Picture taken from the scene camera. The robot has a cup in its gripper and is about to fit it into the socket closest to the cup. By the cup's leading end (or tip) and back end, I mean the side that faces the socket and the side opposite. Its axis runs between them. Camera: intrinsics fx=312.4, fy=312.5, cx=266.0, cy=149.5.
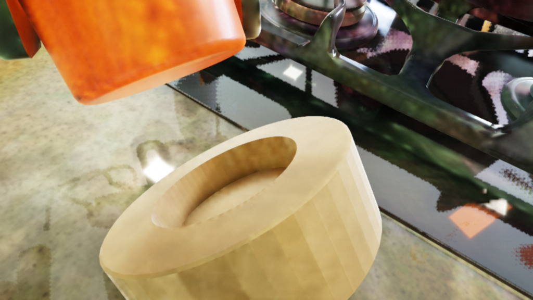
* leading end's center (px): [169, 77]
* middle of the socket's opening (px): [224, 175]
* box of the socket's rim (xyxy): [151, 136, 296, 227]
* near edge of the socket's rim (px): [240, 204]
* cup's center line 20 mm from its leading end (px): [139, 8]
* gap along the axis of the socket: 35 mm
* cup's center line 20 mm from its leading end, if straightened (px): [132, 9]
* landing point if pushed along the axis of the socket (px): [223, 175]
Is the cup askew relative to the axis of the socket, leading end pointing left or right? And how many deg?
left, 5°
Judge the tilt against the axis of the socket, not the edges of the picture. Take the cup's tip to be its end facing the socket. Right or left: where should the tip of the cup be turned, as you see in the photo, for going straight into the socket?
right
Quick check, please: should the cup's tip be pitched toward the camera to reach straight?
No
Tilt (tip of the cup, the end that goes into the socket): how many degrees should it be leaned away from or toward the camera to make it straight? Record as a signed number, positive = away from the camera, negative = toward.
4°
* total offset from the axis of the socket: 1 mm
